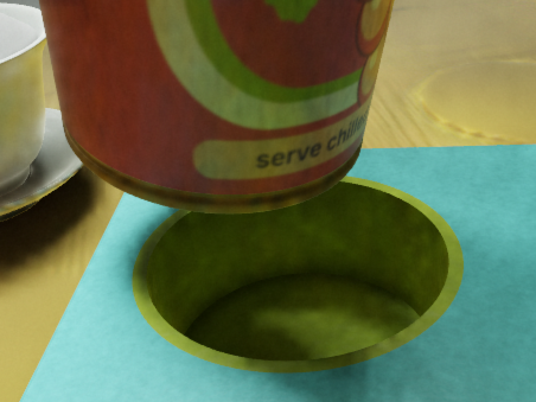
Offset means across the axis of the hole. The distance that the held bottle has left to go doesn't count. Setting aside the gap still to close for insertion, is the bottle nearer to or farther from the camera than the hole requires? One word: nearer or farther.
farther

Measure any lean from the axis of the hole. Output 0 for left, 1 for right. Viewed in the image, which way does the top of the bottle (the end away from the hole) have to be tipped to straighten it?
0

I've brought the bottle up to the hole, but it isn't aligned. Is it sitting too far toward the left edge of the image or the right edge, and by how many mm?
The left edge, 14.3 mm

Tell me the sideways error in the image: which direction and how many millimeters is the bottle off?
Left, 14.3 mm

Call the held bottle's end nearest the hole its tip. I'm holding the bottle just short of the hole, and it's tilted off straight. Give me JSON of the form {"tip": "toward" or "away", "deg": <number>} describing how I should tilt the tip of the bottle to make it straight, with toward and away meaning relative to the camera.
{"tip": "toward", "deg": 8}
